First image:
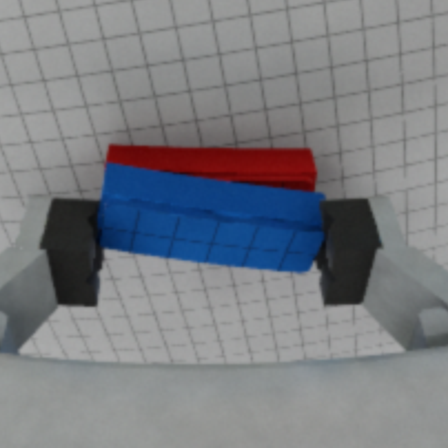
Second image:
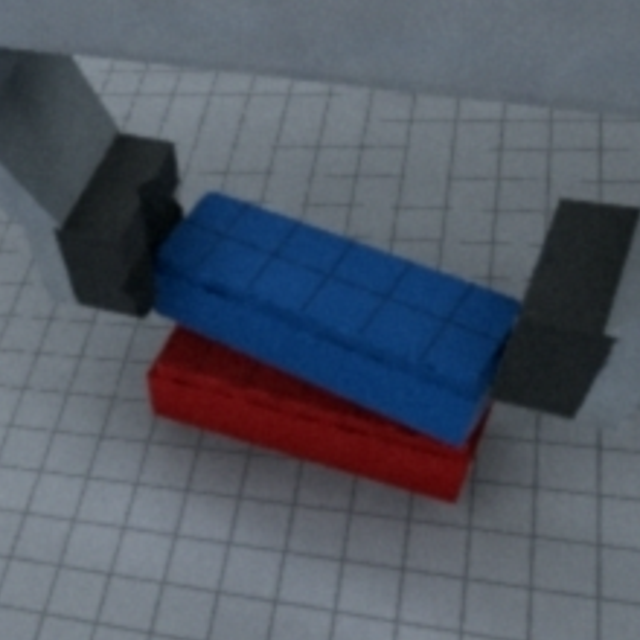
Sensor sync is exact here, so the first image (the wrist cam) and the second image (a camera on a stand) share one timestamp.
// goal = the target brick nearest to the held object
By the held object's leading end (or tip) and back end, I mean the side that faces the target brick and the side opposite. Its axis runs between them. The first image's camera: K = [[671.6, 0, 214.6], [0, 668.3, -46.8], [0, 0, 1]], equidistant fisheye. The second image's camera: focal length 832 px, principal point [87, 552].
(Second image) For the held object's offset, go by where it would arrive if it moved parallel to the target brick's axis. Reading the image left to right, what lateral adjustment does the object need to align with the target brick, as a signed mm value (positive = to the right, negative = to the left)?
-1 mm
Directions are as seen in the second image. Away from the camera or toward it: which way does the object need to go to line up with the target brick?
toward
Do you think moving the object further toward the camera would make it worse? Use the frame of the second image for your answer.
No
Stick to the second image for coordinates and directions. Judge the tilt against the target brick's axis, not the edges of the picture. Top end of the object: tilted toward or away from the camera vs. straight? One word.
toward
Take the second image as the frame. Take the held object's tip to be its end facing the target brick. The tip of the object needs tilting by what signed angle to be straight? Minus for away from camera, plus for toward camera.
+4°
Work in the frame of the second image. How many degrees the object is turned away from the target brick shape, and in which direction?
10° clockwise
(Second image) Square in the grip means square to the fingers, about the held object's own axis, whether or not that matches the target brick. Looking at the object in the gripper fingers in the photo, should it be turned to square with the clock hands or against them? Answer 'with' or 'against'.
against
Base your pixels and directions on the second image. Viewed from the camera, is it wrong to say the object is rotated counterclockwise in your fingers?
Yes
